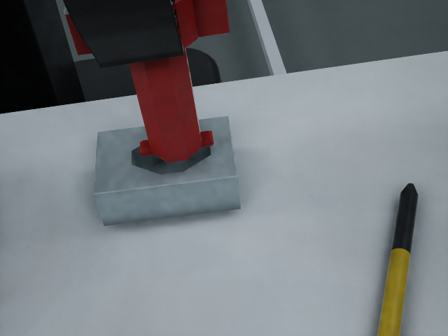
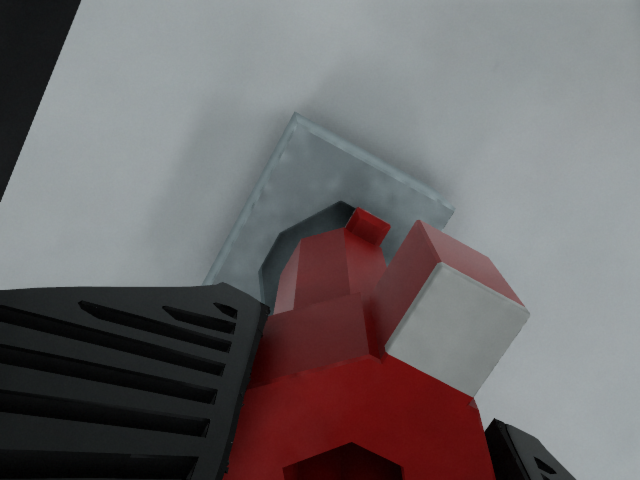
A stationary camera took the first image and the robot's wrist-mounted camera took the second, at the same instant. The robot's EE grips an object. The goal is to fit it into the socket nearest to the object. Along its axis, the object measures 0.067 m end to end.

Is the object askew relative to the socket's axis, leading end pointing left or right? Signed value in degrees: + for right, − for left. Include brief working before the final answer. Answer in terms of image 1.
Leading end at (177, 147)
30 mm back along its center line: (164, 85)
If it were straight, that would be at (167, 87)
The difference has a component of 2.5 px left
At about 2.75 px/mm, that's 2.5 / 2.75 = 0.9 mm
Its rear end leans asin(0.9 / 30) = 2° that way, so its leading end points right
So: 2
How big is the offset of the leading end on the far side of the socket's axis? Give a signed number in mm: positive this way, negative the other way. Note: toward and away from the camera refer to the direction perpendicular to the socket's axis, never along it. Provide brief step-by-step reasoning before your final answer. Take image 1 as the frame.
Image 1: leading end at (177, 147), socket at (170, 152)
Image 2: leading end at (336, 275), socket at (318, 277)
Let g be the gap along the axis, d the offset away from image 1's camera, and s the offset to the right in image 1
s ≈ 3.0 mm
In image 1 it looks 1.7 mm out along the axis: 0.73 g + 0.69 d - 0.01 s = 1.7
In image 2 it looks 0.3 mm out along the axis: 0.35 g - 0.53 d - 0.77 s = 0.3
Solving: g = 4.3 mm, d = -2.1 mm
So: -2.1
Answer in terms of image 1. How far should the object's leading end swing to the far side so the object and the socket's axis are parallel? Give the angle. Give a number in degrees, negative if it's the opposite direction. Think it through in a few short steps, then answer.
Leading end at (177, 147)
30 mm back along its center line: (164, 85)
If it were straight, that would be at (167, 87)
The difference has a component of 3.1 px to the far side
At about 1.67 px/mm, that's 3.1 / 1.67 = 1.9 mm
Its rear end leans asin(1.9 / 30) = 4° that way, so its leading end points to the near side
So: 4
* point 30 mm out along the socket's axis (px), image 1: (160, 94)
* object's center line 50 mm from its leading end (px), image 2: (343, 410)
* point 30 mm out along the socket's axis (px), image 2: (330, 340)
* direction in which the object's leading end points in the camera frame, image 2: [0.00, -0.29, 0.96]
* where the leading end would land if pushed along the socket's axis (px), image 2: (334, 268)
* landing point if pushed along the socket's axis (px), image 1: (178, 154)
